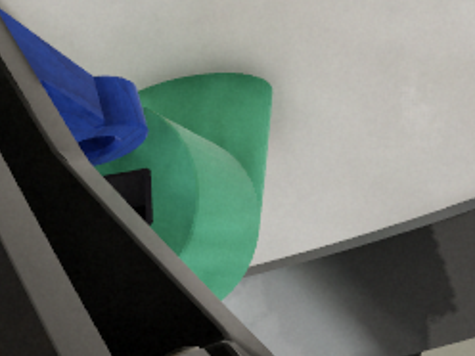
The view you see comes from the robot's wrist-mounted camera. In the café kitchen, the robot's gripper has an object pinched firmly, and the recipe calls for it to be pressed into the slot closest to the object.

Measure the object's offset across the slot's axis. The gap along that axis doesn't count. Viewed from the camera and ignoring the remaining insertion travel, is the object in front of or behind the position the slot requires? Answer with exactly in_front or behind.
in_front
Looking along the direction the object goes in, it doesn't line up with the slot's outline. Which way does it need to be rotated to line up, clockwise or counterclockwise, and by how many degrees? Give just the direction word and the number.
clockwise 12
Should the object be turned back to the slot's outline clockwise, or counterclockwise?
clockwise
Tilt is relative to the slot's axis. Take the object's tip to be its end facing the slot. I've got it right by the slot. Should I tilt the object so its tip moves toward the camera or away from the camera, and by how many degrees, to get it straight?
Tip toward the camera, 5°
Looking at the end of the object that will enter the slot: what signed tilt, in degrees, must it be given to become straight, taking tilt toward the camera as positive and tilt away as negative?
5°
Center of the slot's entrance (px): [94, 205]
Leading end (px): [107, 138]
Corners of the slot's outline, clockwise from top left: [46, 187], [144, 171], [146, 223], [46, 236]
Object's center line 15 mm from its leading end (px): [76, 119]
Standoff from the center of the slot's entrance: 9.9 mm
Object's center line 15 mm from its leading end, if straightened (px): [69, 120]
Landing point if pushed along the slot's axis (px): [130, 148]
